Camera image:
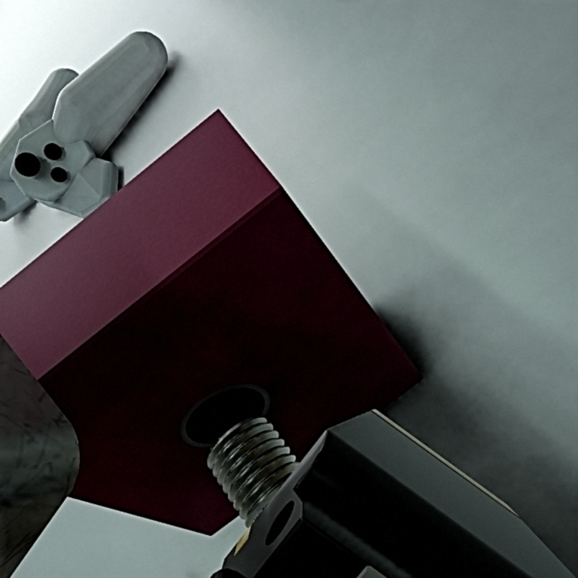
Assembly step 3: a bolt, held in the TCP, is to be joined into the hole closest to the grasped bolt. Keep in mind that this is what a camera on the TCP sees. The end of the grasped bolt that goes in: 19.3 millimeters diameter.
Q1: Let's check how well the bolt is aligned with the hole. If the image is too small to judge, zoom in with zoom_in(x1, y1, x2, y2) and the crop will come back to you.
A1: zoom_in(120, 340, 290, 510)
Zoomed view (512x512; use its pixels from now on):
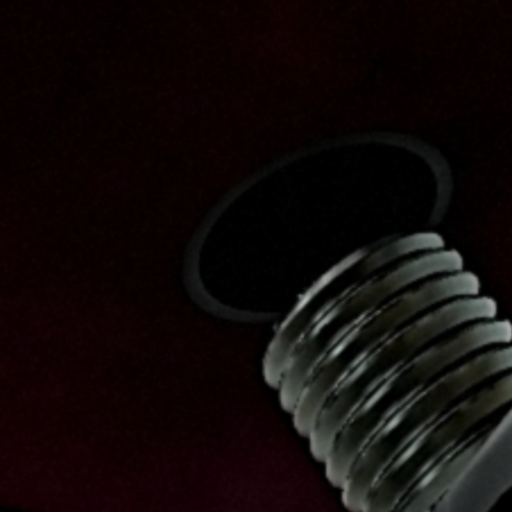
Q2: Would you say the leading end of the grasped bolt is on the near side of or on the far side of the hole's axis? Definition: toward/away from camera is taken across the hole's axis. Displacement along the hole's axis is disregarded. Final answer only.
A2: Far side
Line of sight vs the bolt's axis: 69.8°
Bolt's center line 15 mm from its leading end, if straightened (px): (412, 446)
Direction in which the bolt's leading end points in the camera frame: [-0.59, -0.65, 0.48]
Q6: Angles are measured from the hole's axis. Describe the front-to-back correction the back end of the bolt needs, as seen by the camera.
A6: Leaning toward the camera
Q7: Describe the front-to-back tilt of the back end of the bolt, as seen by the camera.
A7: Leaning away from the camera
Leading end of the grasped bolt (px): (347, 296)
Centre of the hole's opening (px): (321, 230)
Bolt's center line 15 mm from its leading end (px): (446, 439)
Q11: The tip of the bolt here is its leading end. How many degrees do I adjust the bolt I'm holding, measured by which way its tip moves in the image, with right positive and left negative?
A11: 10.3°
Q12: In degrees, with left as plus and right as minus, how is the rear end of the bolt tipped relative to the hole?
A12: -10.3°
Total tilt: 14.7°
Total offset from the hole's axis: 2.6 mm
